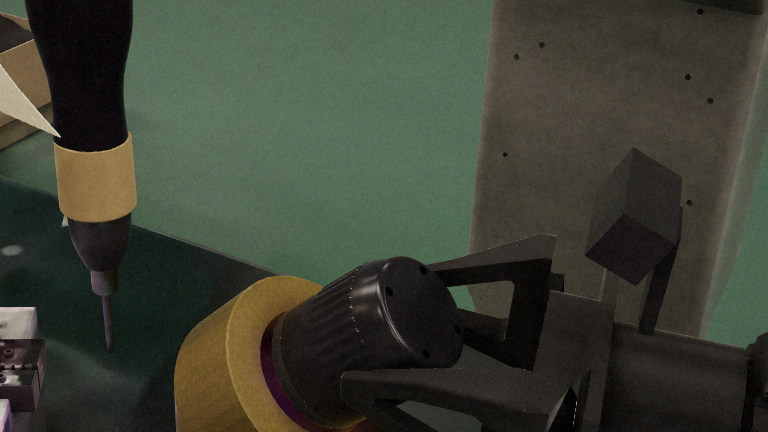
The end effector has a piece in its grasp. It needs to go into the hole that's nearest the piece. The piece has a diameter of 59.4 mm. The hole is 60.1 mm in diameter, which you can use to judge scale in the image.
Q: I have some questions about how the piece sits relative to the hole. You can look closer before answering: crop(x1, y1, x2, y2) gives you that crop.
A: crop(230, 192, 470, 432)
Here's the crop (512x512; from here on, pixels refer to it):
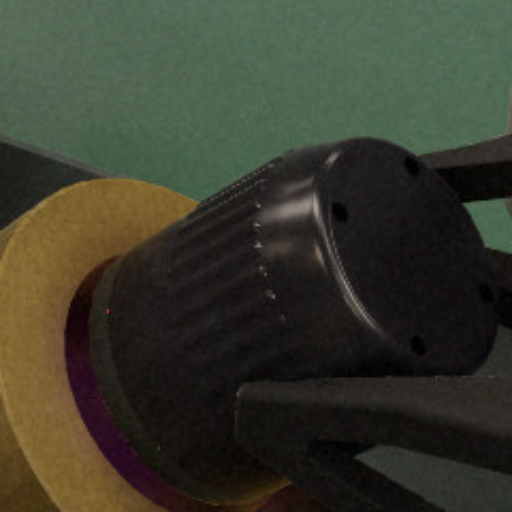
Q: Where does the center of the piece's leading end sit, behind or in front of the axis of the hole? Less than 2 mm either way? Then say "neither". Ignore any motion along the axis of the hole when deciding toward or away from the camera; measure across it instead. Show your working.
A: Leading end at (190, 375), hole at (181, 384)
Gap along the axis ≈ 2.2 mm
Pushed straight in, it lands at (183, 379)
Its miss has a component of 4.1 px away from the viewer
Scale that way ≈ 3.3 px/mm
Offset = 4.1 / 3.3 = 1.2 mm
Final answer: neither
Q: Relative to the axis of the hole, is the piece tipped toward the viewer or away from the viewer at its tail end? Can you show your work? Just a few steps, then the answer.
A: If it were straight, the piece would be seen about 47° from end-on
It's seen about 50° from end-on
Its tail end leans 50 - 47 = 3° away from the viewer, so its leading end points toward the viewer
Final answer: Away
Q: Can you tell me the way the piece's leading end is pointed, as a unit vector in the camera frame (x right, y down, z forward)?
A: [-0.71, 0.44, 0.56]
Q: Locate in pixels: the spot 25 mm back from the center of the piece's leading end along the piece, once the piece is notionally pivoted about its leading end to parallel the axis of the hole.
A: (268, 326)
